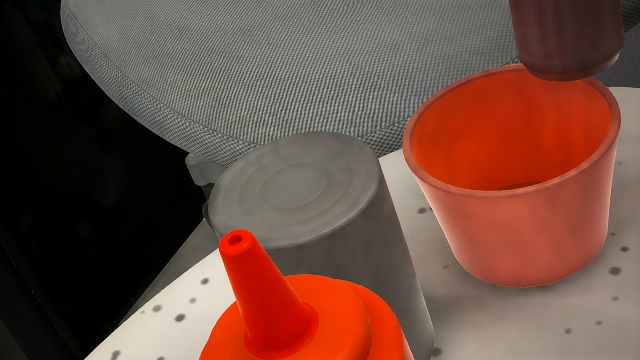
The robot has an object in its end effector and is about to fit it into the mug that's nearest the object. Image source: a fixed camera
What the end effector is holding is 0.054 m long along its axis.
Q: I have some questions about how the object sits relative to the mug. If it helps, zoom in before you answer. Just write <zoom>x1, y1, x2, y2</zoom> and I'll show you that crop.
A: <zoom>300, 10, 640, 350</zoom>
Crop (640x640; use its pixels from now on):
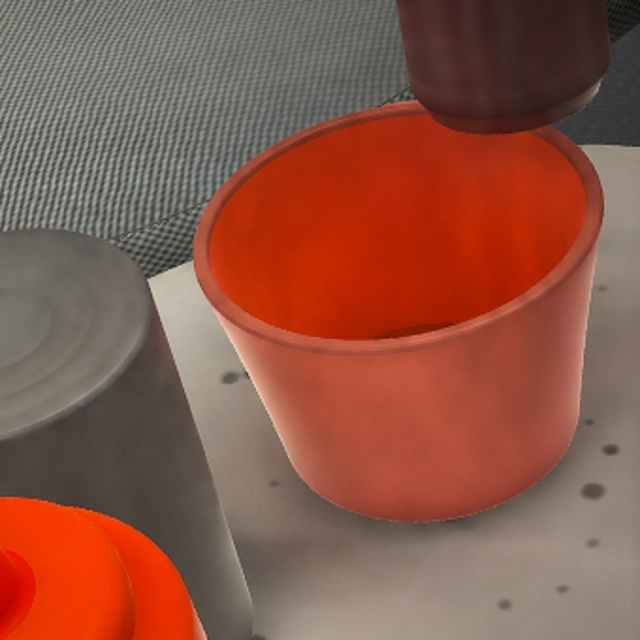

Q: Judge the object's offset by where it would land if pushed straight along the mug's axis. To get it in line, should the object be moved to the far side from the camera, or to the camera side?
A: To the camera side, 8.9 mm.

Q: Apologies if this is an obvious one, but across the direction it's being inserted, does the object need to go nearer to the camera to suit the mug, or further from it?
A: nearer

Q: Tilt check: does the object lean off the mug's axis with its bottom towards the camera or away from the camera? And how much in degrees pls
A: towards, 5 degrees

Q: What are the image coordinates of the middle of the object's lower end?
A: (512, 92)

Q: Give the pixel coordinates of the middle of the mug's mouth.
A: (391, 215)

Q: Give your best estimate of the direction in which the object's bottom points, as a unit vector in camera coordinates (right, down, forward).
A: [0.26, 0.81, 0.52]

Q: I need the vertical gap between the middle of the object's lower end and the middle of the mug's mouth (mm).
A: 11.1 mm

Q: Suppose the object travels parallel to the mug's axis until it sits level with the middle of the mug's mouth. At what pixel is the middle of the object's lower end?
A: (520, 156)

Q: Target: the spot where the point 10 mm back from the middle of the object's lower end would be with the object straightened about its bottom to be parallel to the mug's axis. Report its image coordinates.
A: (504, 32)
